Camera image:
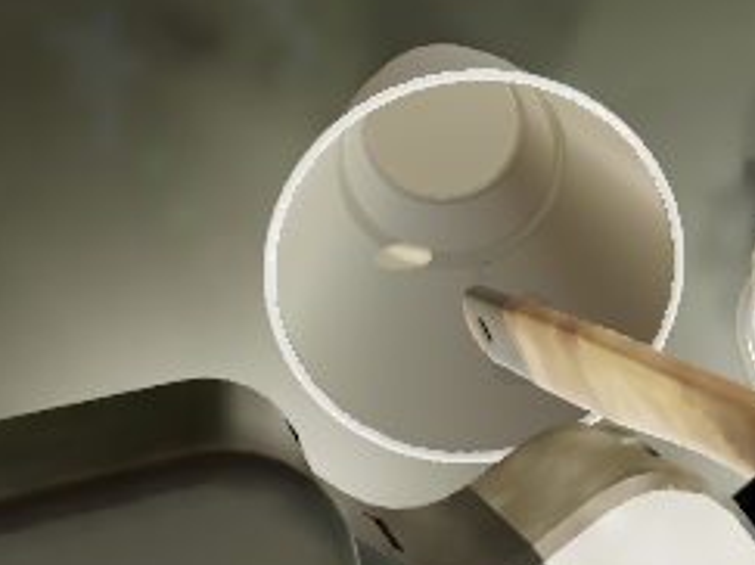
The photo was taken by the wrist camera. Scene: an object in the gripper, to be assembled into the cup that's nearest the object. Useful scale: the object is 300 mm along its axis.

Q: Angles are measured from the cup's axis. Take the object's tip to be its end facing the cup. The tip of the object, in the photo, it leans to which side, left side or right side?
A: left
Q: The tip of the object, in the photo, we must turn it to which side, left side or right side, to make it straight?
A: right
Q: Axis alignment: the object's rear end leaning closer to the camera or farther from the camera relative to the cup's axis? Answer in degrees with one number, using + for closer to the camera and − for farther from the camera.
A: 12
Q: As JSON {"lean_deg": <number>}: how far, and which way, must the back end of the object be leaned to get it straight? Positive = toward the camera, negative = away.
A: {"lean_deg": -12}
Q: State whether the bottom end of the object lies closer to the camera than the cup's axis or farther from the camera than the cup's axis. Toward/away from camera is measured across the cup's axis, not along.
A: farther
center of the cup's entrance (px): (482,274)
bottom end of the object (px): (482,323)
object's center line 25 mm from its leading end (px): (509,336)
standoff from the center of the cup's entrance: 20 mm
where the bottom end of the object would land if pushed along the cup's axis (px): (474,294)
